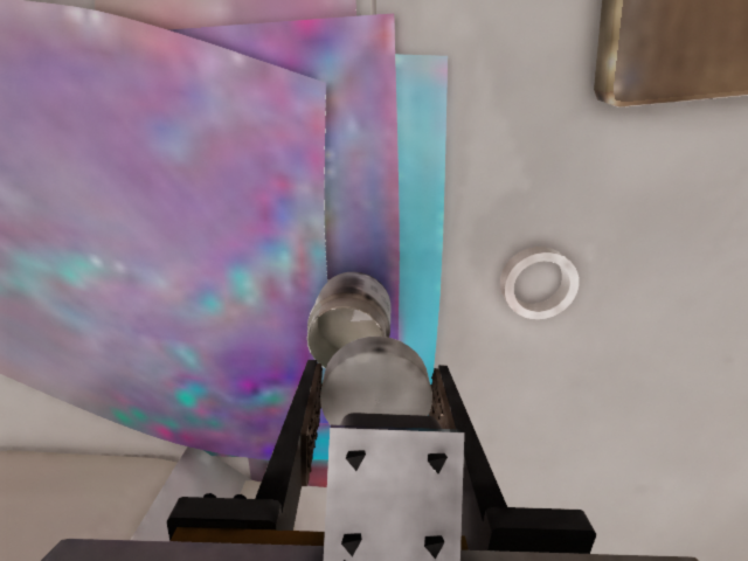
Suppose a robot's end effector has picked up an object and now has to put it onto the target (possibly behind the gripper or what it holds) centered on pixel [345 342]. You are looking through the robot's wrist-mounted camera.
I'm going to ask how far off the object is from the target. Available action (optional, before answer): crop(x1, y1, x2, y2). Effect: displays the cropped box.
crop(260, 210, 540, 490)
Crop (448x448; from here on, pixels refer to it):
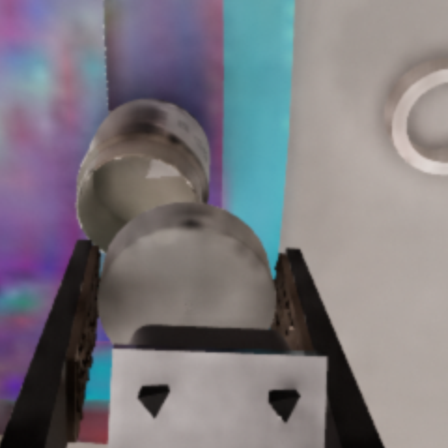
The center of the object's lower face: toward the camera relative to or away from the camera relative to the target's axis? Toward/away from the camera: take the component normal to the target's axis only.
Toward
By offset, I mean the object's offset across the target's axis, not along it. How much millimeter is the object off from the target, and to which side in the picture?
18.7 mm to the right
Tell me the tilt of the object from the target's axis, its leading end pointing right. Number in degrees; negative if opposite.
-3
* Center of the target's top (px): [138, 211]
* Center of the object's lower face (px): [186, 274]
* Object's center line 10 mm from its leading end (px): [186, 295]
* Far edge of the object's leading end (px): [174, 342]
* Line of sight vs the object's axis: 34°
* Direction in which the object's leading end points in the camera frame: [-0.01, -0.34, 0.94]
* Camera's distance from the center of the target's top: 23.4 cm
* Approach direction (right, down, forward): [0.05, -0.36, 0.93]
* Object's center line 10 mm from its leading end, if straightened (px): [184, 296]
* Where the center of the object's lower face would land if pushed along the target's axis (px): [191, 207]
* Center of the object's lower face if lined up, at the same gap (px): [122, 279]
